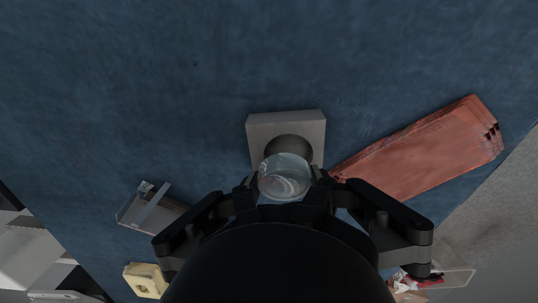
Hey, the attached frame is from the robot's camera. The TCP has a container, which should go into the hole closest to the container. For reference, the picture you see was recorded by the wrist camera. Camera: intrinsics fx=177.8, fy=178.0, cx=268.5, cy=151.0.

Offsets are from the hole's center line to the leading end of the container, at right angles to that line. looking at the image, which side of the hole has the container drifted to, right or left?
left

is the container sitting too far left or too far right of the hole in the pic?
too far left

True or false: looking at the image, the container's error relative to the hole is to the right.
False

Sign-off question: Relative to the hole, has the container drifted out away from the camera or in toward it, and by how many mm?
Out away from the camera, 5.8 mm

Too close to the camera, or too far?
Too far.

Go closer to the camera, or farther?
Closer.

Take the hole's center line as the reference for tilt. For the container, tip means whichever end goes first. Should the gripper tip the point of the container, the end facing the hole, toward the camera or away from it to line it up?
Away from it

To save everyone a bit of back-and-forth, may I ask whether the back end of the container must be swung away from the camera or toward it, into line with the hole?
Toward
